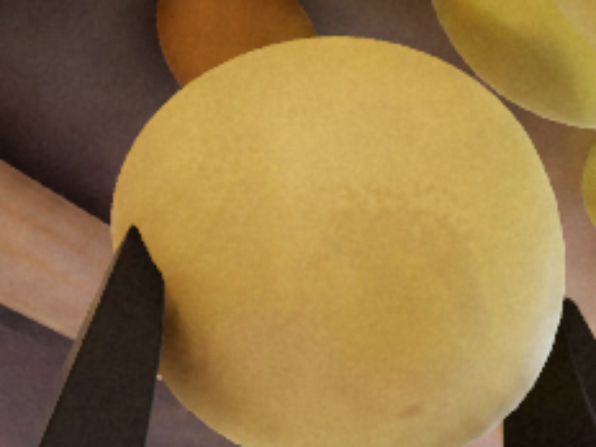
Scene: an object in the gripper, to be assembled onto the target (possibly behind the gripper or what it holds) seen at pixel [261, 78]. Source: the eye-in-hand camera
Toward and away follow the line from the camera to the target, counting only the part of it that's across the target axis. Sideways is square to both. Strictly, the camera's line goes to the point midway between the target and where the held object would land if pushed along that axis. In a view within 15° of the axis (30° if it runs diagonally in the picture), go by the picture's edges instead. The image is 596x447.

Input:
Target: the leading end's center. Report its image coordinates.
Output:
(347, 252)
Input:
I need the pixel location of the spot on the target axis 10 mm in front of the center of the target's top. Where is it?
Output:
(273, 102)
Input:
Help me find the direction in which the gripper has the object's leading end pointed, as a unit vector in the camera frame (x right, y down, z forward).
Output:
[-0.22, -0.60, 0.77]
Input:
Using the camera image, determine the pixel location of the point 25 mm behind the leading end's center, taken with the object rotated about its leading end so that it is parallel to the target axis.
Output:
(408, 372)
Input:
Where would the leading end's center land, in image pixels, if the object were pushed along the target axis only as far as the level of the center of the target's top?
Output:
(265, 88)
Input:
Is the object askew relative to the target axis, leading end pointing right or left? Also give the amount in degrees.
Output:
right, 4.3°
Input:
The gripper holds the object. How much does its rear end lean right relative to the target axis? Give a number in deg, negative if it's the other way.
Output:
-4.3
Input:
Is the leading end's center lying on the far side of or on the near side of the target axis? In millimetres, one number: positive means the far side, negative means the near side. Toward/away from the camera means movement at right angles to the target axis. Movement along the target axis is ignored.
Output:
2.3
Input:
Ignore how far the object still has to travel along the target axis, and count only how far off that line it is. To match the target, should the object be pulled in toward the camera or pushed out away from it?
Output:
Pulled in
